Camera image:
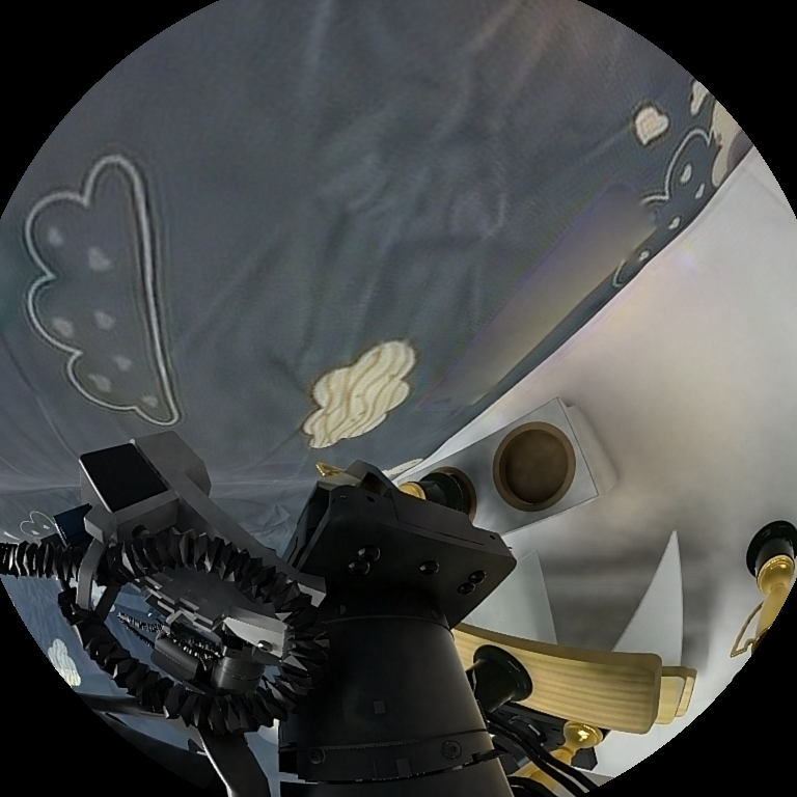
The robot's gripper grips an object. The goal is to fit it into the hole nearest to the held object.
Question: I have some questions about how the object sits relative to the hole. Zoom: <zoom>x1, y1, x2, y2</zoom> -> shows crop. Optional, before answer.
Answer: <zoom>390, 440, 520, 570</zoom>
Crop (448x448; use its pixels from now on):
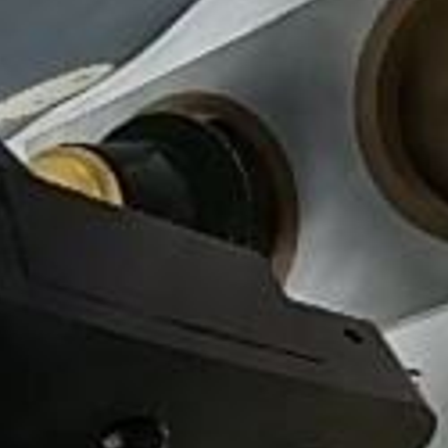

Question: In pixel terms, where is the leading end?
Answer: (158, 218)

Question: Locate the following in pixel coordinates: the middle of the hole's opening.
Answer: (183, 222)

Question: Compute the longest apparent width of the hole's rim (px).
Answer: 219

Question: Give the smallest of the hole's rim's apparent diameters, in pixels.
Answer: 178

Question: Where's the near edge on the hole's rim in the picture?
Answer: (278, 225)

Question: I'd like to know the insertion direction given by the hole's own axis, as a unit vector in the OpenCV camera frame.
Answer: [0.70, 0.29, 0.65]

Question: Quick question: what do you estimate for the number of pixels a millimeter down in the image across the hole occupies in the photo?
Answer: 4.2

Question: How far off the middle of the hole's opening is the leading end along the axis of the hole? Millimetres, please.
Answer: 14.7 mm

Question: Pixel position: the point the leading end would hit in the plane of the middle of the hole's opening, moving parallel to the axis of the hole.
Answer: (197, 220)

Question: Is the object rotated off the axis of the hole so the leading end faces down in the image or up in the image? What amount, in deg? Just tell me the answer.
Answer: 1.7° up

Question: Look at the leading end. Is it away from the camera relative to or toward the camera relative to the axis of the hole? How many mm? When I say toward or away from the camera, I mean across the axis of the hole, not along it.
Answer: 4.1 mm toward

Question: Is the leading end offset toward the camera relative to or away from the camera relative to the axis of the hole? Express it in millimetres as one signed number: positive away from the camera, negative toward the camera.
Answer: -4.1
